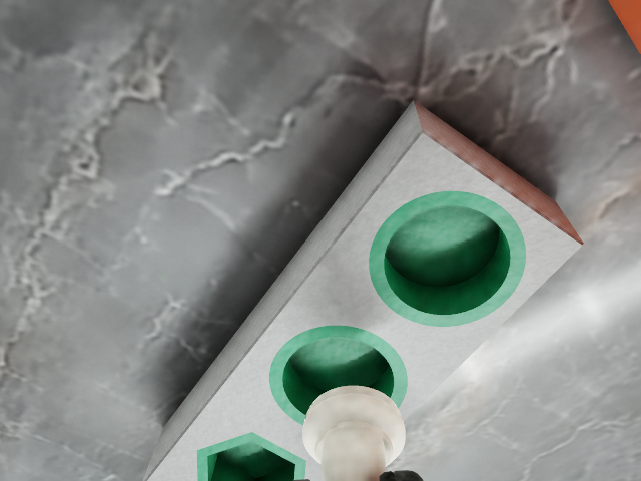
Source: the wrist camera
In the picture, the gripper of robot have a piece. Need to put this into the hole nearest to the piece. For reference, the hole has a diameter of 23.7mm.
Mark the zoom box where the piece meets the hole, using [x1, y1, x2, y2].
[200, 191, 490, 481]
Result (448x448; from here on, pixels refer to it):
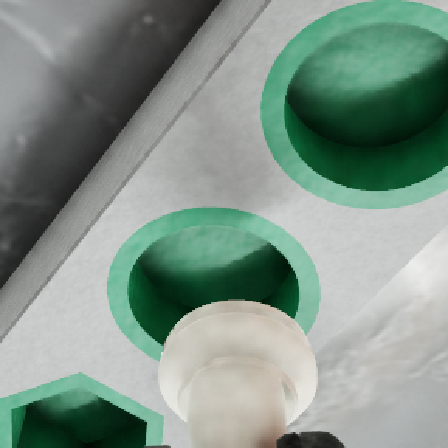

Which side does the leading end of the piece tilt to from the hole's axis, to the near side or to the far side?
near side

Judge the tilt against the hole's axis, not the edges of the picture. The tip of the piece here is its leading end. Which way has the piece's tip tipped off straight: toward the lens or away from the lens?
Toward the lens, by 4.0°.

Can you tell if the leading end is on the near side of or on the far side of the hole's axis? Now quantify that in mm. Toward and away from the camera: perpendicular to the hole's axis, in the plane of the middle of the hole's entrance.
near side, 5.8 mm

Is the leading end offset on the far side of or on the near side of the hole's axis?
near side

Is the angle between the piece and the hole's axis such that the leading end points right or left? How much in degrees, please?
left, 0.6°
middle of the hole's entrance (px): (213,295)
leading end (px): (237,350)
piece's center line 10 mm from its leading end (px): (237,418)
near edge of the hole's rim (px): (214,224)
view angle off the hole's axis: 40.1°
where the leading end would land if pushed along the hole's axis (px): (238,262)
